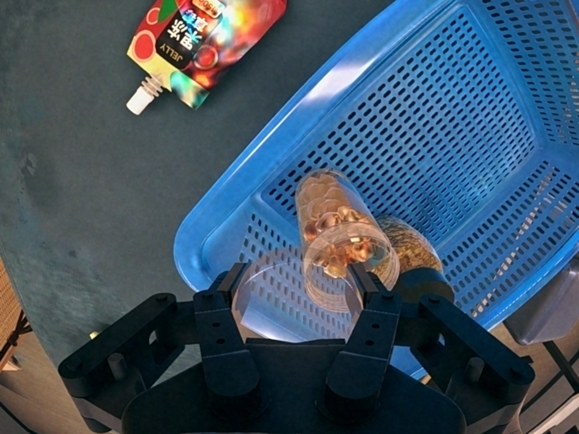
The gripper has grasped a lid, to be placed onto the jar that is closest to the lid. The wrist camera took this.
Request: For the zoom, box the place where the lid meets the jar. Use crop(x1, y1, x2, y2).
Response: crop(170, 84, 520, 434)
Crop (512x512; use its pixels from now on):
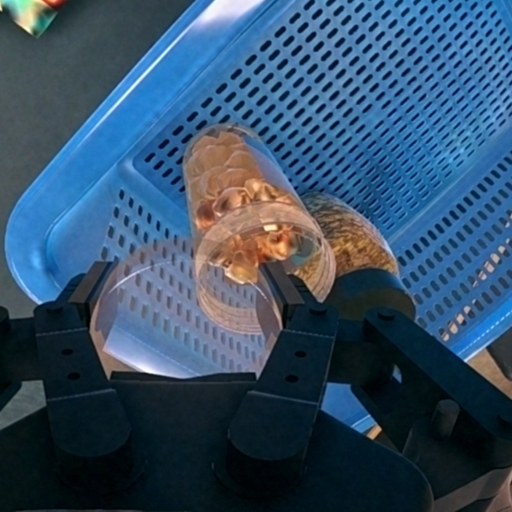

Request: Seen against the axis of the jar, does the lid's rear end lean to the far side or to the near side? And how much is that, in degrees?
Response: near side, 15 degrees

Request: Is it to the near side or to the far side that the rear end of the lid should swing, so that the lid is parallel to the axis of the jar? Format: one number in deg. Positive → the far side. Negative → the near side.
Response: +15

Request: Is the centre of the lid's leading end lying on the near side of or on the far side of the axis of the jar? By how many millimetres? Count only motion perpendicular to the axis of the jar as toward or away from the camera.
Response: near side, 17 mm

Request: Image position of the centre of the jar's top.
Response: [268, 284]

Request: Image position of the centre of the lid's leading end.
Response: [186, 320]

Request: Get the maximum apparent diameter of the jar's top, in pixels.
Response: 143 px

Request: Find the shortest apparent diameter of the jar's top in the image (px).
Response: 106 px

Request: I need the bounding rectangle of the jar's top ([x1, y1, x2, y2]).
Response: [196, 222, 335, 334]

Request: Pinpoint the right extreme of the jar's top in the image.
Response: [336, 266]

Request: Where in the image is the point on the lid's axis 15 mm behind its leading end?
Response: [186, 346]

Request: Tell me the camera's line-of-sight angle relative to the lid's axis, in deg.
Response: 30 degrees

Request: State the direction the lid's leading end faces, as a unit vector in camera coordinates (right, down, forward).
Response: [0.03, -0.22, 0.97]

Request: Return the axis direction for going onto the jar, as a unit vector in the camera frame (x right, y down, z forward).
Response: [-0.04, -0.46, 0.89]

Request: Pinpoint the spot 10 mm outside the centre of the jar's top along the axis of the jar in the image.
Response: [274, 301]

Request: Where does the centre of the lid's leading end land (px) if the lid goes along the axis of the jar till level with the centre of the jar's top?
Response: [181, 267]

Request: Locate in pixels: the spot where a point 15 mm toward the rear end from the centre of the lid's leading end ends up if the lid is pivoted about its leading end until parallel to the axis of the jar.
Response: [189, 356]
